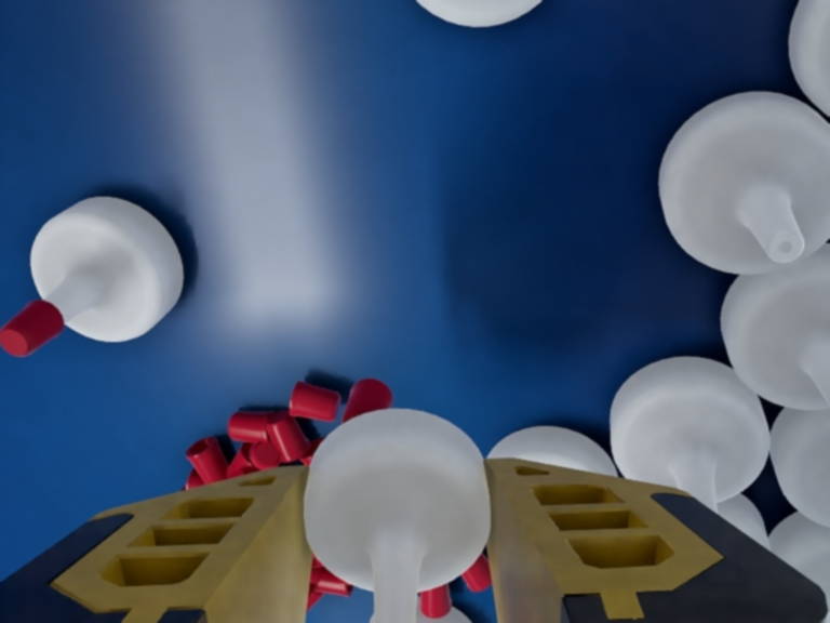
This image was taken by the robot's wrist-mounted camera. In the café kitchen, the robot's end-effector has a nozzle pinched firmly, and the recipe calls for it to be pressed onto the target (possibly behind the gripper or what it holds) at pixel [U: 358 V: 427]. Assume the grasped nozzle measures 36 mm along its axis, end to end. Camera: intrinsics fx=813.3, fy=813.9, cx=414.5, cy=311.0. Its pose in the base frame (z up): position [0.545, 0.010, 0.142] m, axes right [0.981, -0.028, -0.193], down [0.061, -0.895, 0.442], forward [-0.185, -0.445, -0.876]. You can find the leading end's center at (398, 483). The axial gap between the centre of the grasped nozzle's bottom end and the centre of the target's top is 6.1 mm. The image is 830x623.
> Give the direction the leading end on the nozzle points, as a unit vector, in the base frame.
[-0.20, -0.01, -0.98]
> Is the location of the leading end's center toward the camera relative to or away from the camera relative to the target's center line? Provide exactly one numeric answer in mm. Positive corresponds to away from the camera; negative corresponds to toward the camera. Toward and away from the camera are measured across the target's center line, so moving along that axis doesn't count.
+4
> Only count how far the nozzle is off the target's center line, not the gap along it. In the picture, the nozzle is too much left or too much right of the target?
Too much right
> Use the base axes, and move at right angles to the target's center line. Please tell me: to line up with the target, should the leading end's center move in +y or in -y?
+y
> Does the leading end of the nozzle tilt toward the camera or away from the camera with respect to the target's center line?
away
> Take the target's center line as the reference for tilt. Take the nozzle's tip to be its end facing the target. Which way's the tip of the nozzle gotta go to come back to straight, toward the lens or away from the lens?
Toward
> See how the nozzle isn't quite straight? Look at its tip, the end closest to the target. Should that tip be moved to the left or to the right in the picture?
Right
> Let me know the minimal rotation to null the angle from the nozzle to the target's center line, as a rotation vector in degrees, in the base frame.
[0, -11, 0]
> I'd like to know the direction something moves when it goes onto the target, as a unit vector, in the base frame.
[0.00, 0.00, -1.00]
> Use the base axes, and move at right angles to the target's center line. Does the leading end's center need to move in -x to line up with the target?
yes
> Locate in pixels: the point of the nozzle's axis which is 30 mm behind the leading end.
(395, 613)
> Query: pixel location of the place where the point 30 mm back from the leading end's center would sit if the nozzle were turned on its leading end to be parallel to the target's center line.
(354, 612)
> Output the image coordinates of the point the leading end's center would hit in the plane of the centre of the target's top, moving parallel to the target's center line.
(405, 463)
